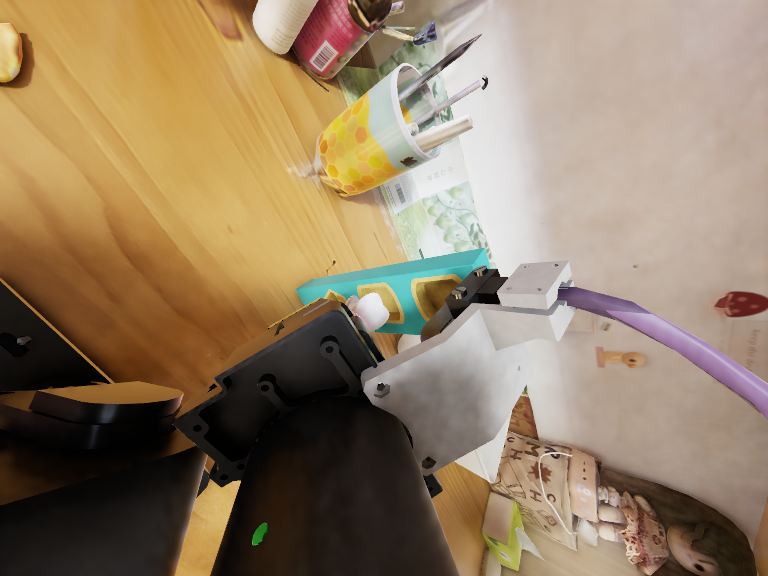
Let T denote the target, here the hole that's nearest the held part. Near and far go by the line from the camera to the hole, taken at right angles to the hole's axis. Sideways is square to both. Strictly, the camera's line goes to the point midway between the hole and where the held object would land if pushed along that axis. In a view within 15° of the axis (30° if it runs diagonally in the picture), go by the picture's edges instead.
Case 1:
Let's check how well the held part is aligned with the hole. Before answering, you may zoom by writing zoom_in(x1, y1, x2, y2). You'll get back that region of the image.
zoom_in(350, 260, 450, 360)
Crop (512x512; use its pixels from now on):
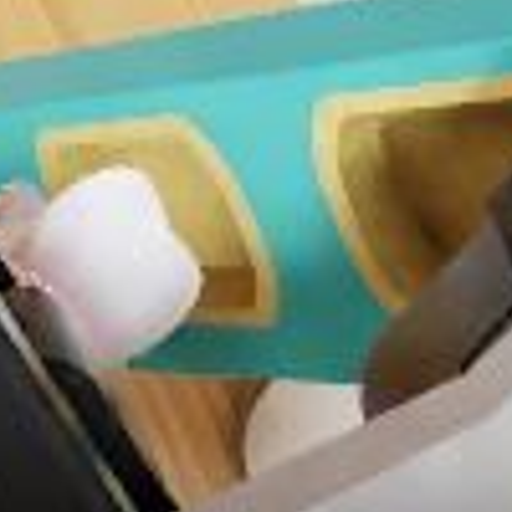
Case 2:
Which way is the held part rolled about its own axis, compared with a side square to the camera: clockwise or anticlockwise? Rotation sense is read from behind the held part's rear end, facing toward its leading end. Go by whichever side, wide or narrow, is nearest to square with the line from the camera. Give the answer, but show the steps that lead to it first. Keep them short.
Across its leading end, its midline runs from (80,171) to (148,284)
Square to the camera, that would run from (65,178) to (163,279)
So it's rolled about 24° clockwise
So: Clockwise
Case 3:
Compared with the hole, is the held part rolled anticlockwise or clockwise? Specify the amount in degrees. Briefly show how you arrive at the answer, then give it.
Across its leading end, its midline runs from (80,171) to (148,284)
Matched to the hole, that would run from (83,171) to (144,284)
So it's rolled about 5° anticlockwise
So: 5 degrees anticlockwise
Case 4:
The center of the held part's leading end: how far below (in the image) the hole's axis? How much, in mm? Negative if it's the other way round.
-4.1
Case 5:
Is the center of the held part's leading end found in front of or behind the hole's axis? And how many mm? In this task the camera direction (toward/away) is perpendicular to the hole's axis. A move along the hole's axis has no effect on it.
1.7 mm behind
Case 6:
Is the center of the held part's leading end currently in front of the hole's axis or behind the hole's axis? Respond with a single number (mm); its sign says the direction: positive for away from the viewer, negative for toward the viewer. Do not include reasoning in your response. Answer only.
+1.7
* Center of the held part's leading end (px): (114,228)
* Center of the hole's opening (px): (153,226)
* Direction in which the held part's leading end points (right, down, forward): [0.58, -0.55, 0.60]
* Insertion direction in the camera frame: [0.55, -0.50, 0.67]
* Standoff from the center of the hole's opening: 4.8 mm
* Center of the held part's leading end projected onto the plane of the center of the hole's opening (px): (131,213)
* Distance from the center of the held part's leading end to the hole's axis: 4.5 mm
